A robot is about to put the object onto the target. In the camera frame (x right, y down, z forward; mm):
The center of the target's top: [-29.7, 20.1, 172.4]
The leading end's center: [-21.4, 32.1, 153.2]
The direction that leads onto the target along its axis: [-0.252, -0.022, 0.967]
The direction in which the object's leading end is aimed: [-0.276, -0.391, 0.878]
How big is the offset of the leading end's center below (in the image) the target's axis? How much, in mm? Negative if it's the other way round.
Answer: 11.5
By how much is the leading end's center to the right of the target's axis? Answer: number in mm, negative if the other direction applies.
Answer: 3.1
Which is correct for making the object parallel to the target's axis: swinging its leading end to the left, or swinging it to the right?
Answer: right
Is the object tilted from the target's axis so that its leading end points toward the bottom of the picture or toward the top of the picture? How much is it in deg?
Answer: up, 21.8°
